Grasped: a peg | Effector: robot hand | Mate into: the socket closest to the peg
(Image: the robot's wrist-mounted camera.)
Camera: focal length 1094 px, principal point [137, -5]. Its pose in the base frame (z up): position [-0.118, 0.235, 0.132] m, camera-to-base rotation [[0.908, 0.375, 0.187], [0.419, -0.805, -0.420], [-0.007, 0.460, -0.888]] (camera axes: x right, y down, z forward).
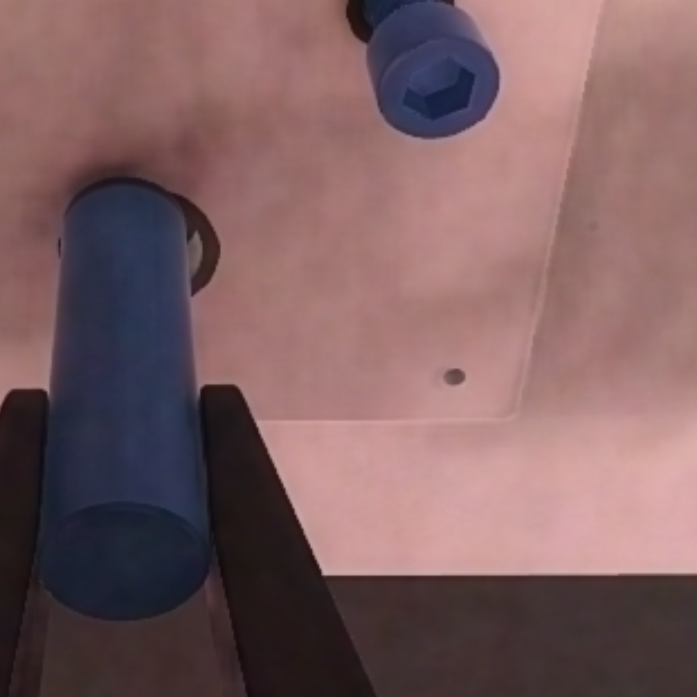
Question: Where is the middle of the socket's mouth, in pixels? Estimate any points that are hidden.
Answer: [139, 252]
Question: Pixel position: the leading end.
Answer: [123, 224]
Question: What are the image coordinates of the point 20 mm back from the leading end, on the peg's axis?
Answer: [123, 334]
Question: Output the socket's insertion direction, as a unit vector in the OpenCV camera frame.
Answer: [0.01, -0.46, 0.89]
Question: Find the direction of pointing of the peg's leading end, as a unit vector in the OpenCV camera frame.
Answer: [-0.01, -0.44, 0.90]
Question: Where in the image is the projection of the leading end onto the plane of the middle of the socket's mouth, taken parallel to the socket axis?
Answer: [124, 212]
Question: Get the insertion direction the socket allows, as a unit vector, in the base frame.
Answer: [0.00, 0.00, -1.00]
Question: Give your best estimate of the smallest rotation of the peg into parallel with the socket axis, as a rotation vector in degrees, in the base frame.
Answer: [2, 0, 0]
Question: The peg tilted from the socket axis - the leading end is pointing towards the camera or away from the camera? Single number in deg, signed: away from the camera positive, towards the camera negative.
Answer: 1
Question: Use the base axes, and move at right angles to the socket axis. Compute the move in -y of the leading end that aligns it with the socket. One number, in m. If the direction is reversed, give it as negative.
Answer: 0.005
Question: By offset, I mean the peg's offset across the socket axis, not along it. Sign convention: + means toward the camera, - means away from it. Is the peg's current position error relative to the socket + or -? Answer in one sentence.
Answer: The error is +.
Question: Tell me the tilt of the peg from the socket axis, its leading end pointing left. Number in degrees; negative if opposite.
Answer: 1
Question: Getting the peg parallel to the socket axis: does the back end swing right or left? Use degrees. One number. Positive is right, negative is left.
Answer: -1
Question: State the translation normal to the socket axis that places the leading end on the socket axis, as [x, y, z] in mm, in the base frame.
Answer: [4.7, -5.4, 0.0]
